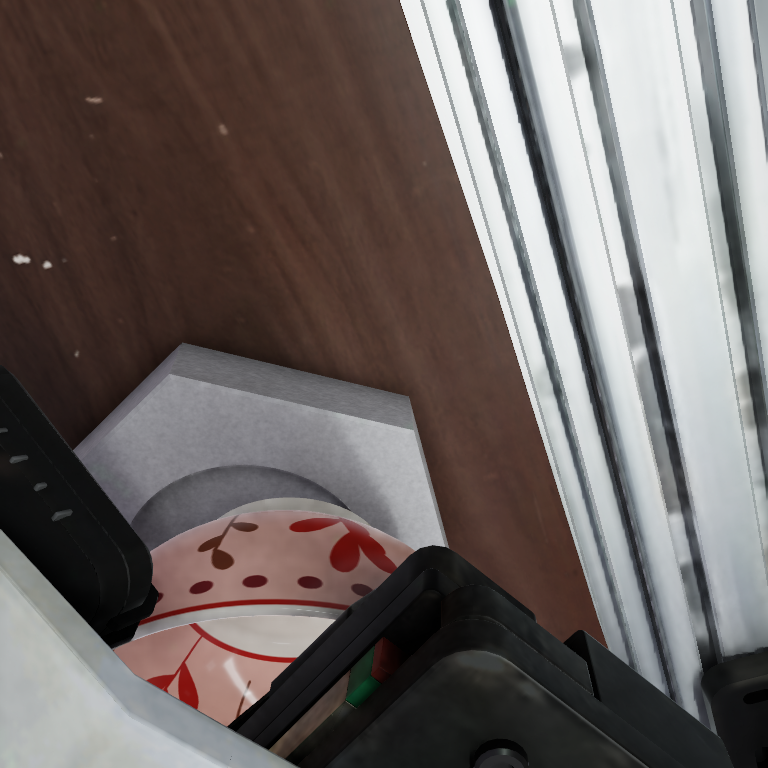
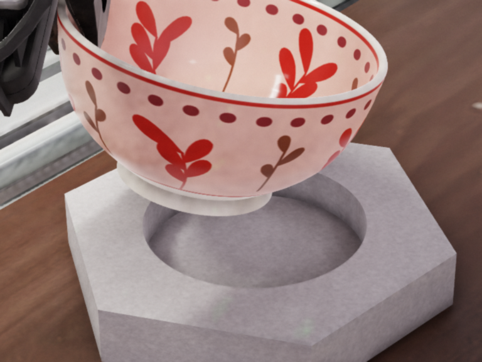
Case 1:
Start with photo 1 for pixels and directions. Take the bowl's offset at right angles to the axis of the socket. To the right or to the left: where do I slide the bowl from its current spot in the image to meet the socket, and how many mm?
To the left, 13.0 mm

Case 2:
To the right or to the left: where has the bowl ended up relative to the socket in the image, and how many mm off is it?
To the right, 13.0 mm

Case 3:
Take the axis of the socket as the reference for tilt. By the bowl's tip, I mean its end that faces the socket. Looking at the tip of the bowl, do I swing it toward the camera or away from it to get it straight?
Away

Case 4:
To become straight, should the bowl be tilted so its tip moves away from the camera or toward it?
It should be tilted so its tip moves away from the camera.

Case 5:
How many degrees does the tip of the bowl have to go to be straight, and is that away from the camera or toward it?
13°, away from the camera

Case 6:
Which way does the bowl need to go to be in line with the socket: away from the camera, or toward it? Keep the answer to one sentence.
It needs to go away from the camera.

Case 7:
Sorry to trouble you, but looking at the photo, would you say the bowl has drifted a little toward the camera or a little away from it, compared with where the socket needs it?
toward
